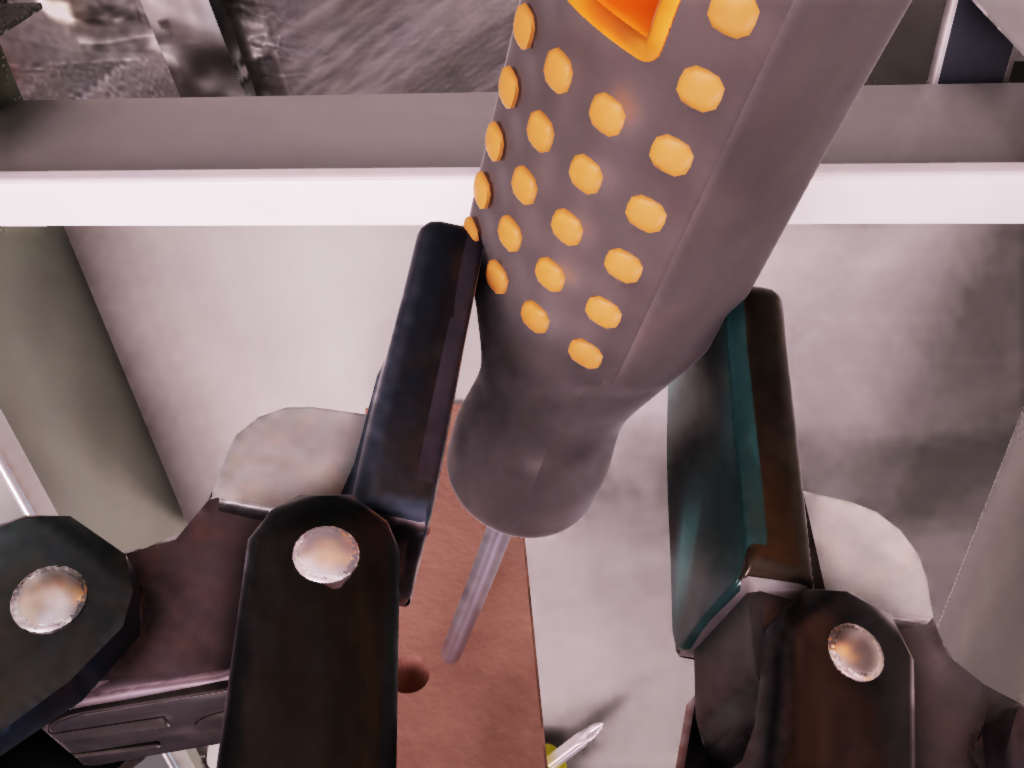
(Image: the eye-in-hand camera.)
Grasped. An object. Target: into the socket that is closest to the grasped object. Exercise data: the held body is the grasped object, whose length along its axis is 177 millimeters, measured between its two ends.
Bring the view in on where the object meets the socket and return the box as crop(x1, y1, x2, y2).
crop(340, 530, 560, 750)
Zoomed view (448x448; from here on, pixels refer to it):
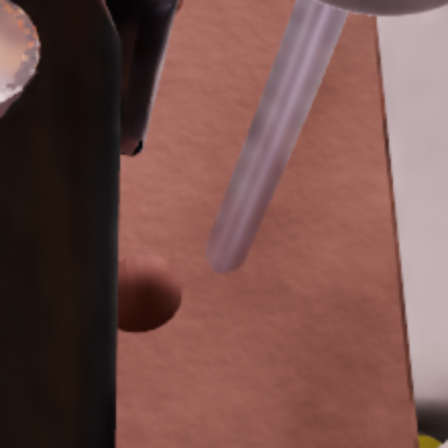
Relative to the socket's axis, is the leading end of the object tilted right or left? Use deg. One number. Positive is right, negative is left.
-9.6
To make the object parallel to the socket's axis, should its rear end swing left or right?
left
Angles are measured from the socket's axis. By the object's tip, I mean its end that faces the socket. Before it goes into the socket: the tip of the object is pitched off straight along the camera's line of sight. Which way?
Away from the lens
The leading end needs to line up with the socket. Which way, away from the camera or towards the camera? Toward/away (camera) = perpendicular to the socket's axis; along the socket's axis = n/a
away
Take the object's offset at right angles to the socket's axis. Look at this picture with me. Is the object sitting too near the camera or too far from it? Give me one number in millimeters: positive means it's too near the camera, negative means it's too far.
+5 mm
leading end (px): (219, 267)
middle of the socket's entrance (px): (140, 293)
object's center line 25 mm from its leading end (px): (259, 164)
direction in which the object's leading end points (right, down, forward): [-0.20, 0.62, 0.76]
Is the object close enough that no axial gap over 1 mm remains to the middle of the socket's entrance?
no
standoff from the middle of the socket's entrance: 10 mm
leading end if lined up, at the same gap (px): (133, 240)
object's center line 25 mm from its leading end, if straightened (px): (208, 116)
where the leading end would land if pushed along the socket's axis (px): (223, 319)
